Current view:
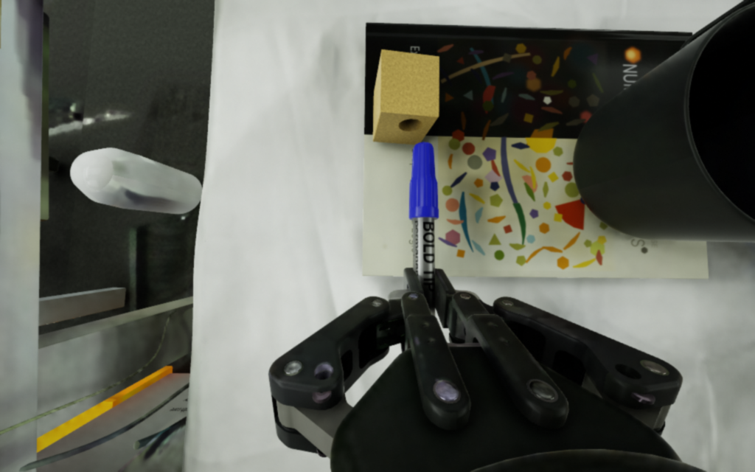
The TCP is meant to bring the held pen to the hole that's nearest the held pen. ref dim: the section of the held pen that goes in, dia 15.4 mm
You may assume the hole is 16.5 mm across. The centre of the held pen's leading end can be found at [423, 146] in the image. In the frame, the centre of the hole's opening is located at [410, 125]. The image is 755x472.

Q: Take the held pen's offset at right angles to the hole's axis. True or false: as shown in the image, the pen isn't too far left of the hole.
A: True
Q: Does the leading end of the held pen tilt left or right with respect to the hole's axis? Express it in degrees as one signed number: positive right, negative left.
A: -0.7
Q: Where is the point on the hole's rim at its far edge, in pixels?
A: [410, 131]
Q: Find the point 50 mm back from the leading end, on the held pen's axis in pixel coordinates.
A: [423, 218]
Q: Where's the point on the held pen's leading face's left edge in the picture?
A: [413, 146]
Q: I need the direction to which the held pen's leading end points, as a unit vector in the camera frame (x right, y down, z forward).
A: [0.01, -1.00, 0.09]
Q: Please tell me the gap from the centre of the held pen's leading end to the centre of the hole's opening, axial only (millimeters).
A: 15 mm
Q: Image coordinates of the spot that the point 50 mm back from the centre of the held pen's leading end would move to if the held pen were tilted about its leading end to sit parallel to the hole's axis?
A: [422, 219]
